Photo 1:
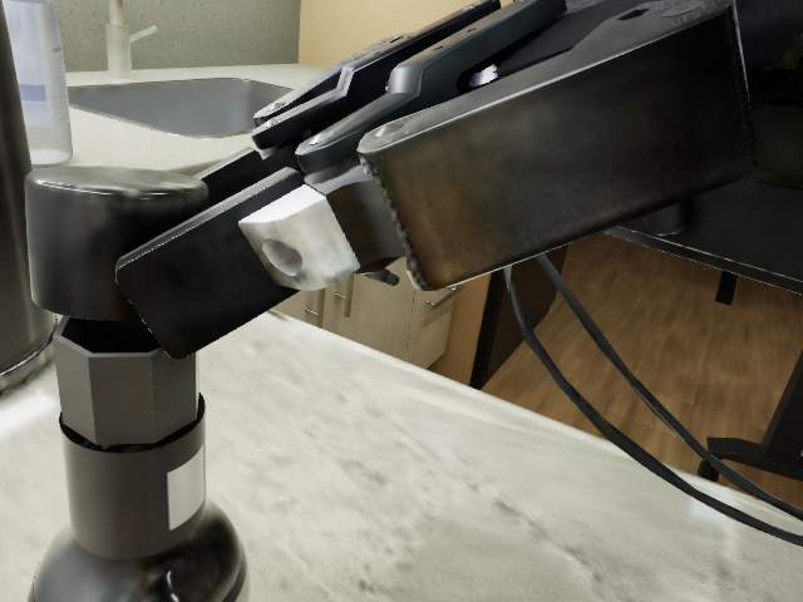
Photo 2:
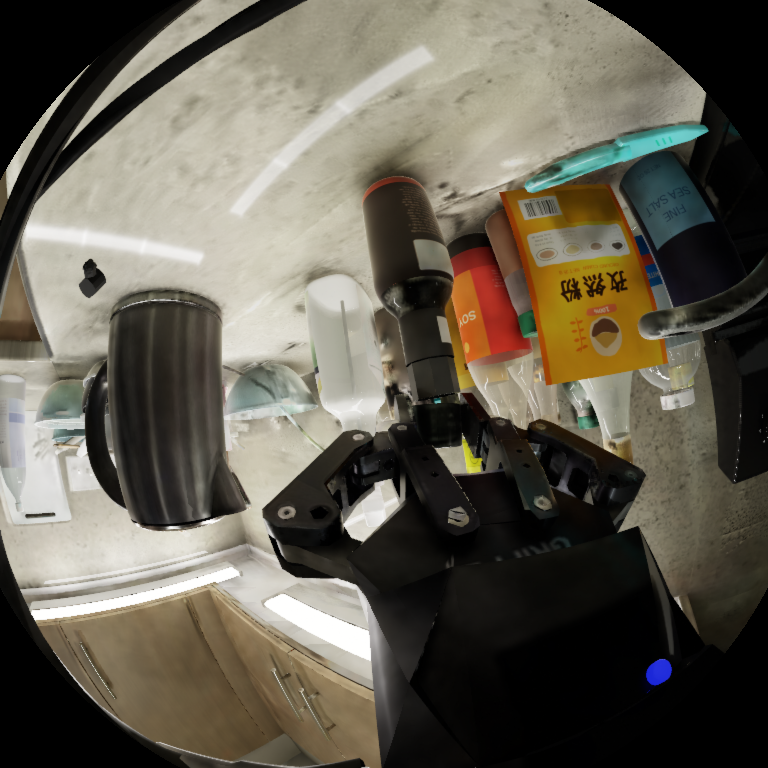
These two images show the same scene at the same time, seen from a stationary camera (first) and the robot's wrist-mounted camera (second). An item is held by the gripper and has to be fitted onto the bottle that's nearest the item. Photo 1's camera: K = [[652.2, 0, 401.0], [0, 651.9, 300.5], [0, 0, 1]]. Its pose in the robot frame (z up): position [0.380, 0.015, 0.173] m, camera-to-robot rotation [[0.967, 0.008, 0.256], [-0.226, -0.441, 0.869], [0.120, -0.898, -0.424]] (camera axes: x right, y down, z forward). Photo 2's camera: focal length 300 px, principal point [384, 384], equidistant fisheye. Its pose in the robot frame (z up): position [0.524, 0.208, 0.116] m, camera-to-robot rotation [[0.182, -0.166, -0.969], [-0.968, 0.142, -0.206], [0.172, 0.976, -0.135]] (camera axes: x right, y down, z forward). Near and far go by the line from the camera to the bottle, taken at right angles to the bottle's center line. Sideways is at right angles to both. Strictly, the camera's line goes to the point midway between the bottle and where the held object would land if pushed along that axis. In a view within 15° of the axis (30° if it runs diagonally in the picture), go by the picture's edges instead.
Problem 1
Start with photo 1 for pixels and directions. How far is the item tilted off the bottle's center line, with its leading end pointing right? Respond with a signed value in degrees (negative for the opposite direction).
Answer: -2
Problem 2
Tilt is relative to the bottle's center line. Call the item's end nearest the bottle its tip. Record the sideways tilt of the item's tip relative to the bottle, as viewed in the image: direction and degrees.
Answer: Left, 2°
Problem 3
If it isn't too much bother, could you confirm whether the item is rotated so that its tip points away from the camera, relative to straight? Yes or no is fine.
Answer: No
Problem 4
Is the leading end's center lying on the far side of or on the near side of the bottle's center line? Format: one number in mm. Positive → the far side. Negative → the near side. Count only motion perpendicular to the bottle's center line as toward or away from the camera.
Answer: 3.6
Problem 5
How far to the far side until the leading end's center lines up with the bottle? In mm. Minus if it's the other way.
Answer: -3.6
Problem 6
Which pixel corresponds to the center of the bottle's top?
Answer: [129, 323]
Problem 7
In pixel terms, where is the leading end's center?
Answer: [124, 294]
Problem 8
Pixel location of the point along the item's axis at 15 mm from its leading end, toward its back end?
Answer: [123, 223]
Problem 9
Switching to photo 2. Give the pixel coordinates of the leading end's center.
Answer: [432, 406]
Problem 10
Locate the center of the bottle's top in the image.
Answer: [436, 396]
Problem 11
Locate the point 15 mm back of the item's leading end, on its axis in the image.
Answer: [433, 431]
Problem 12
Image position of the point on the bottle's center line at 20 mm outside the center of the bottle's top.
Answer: [443, 430]
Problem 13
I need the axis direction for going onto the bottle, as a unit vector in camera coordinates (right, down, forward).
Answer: [-0.17, -0.98, 0.14]
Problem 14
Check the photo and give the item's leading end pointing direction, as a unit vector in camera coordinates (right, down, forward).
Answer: [-0.04, -0.98, 0.18]
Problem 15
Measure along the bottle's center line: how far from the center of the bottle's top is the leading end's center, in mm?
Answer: 4.9 mm
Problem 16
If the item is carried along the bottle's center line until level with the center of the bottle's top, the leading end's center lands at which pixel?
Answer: [430, 398]
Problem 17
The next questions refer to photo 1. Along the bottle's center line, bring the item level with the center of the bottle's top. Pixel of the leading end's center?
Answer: [126, 315]
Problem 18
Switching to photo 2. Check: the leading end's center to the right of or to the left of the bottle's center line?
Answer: Left
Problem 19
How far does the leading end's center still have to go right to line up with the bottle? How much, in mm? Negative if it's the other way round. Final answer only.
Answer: 3.7
